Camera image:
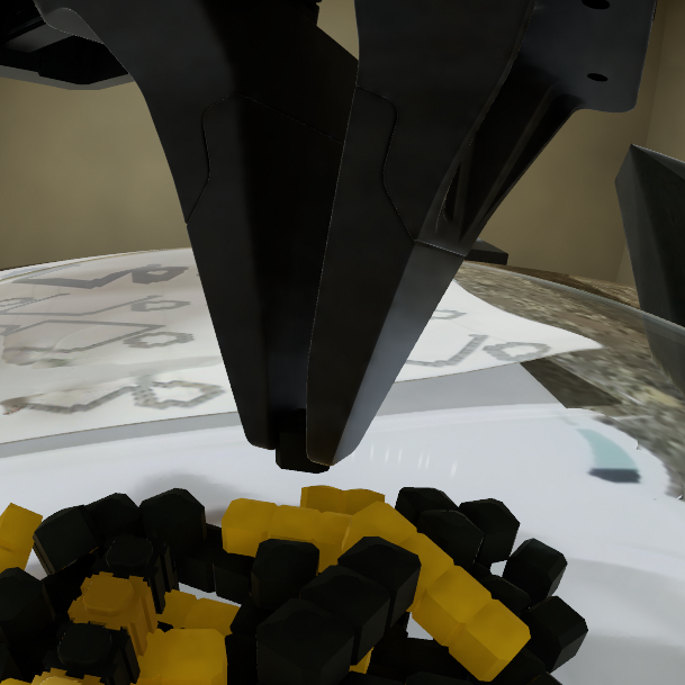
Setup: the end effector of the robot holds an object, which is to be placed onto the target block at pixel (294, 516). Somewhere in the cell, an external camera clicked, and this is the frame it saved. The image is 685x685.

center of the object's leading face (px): (306, 457)
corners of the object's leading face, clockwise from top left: (289, 441), (338, 447), (326, 475), (272, 467)
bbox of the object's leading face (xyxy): [272, 441, 338, 475]
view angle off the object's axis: 59 deg
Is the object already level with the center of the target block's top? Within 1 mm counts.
no
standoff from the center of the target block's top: 3.5 mm
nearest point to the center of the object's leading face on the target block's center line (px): (295, 496)
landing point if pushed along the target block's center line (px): (306, 475)
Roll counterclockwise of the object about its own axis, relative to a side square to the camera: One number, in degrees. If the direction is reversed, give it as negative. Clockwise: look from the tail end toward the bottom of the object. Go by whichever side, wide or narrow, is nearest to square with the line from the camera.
-16
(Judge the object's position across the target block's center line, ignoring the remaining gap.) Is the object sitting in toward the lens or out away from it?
out
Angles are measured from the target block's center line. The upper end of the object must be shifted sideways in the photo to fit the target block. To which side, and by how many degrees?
Right, 3°
